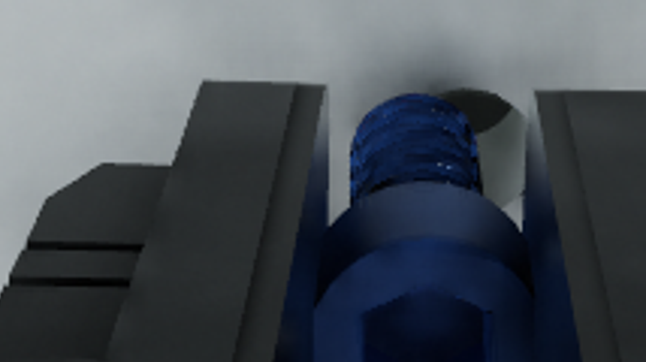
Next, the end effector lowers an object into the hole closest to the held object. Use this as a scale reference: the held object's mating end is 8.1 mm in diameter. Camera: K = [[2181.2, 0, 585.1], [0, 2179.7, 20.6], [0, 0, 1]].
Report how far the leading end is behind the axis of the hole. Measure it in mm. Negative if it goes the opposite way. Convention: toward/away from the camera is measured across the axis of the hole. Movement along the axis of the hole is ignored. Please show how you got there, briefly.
Leading end at [413, 149], hole at [466, 154]
Gap along the axis ≈ 2.3 mm
Pushed straight in, it lands at [413, 136]
Its miss has a component of 22.8 px toward the viewer
Scale that way ≈ 14.12 px/mm
Offset = 22.8 / 14.12 = 1.6 mm
So: -1.6
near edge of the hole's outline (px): [461, 90]
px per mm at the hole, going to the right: 15.2
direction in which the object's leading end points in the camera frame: [-0.10, -0.32, 0.94]
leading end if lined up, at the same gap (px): [467, 168]
